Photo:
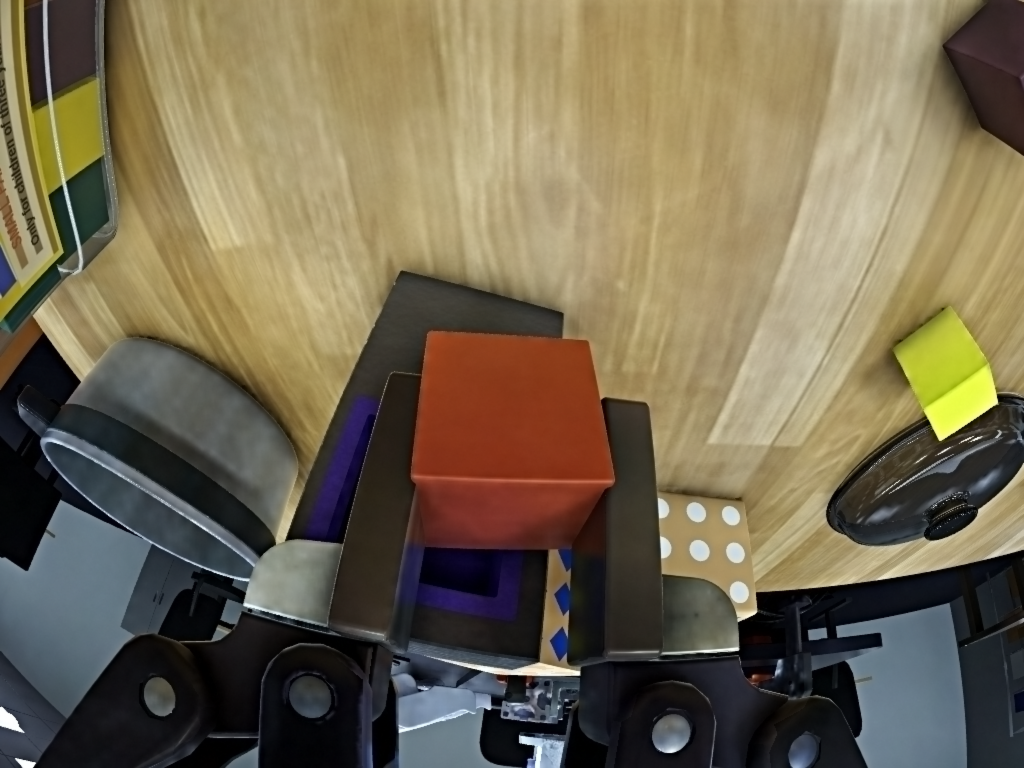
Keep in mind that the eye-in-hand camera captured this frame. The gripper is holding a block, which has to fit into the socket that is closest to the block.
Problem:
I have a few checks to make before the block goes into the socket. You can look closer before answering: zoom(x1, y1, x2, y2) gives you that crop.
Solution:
zoom(230, 220, 700, 690)
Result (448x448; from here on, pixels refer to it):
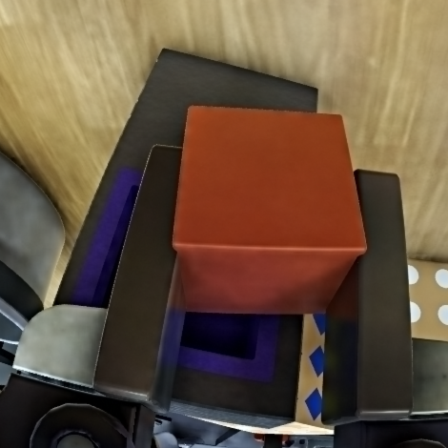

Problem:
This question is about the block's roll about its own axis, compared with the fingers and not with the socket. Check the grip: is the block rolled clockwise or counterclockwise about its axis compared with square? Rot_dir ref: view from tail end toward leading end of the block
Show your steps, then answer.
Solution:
Across its leading end, its midline runs from (186, 248) to (319, 253)
Square in the fingers, that would run from (187, 243) to (320, 258)
So it's rolled about 6° counterclockwise
So: counterclockwise

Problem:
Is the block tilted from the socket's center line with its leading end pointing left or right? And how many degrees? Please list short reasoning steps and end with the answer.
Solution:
Leading end at (254, 251)
20 mm back along its center line: (265, 190)
If it were straight, that would be at (283, 193)
The difference has a component of 17.3 px left
At about 6.55 px/mm, that's 17.3 / 6.55 = 2.6 mm
Its tail end leans asin(2.6 / 20) = 7° that way, so its leading end points right
So: 7 deg right

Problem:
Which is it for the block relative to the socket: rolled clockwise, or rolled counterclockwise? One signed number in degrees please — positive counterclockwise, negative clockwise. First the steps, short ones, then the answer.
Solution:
Across its leading end, its midline runs from (186, 248) to (319, 253)
Matched to the socket, that would run from (188, 240) to (319, 261)
So it's rolled about 8° counterclockwise
So: 8

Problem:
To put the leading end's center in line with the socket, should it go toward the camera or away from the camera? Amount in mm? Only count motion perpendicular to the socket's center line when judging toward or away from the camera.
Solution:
6.9 mm toward

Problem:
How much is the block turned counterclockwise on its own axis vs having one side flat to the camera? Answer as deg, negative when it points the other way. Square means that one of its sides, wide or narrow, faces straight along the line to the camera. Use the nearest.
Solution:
10

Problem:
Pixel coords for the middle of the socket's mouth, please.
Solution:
(186, 267)

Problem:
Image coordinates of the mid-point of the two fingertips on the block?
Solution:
(269, 198)

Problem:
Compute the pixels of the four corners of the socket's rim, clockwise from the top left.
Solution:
(132, 184), (273, 219), (254, 360), (85, 320)

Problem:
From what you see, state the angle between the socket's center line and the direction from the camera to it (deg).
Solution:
25

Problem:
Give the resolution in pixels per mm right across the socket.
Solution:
5.4

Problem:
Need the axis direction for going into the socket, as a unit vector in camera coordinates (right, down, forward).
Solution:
[-0.25, 0.62, 0.74]

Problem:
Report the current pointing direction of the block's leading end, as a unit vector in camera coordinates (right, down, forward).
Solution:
[-0.11, 0.64, 0.76]

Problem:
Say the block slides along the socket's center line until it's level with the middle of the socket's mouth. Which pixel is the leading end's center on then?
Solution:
(251, 257)

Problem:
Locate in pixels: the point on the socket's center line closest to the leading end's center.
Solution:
(187, 261)

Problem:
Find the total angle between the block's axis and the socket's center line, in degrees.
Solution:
8
